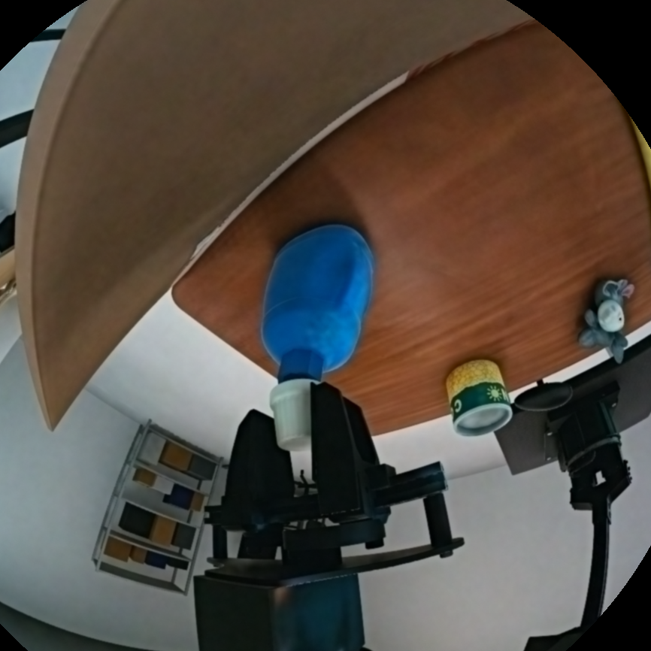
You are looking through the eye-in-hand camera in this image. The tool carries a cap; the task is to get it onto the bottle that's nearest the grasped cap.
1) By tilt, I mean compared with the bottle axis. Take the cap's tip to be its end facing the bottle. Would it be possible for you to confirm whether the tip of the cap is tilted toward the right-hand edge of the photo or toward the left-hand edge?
It is tilted toward the left-hand edge.
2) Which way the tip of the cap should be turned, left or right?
It should be turned to the right.
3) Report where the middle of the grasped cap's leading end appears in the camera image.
(298, 393)
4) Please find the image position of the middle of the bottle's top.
(299, 384)
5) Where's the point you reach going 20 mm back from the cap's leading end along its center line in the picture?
(302, 436)
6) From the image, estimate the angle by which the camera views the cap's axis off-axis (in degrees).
61.4°
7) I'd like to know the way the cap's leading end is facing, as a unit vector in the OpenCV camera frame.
[-0.07, -0.78, 0.62]
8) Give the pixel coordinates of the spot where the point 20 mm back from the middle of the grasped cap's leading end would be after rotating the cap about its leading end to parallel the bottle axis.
(291, 434)
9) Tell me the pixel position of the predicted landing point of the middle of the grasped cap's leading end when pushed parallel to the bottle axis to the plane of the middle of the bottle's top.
(300, 385)
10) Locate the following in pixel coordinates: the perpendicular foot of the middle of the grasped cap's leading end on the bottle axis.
(297, 392)
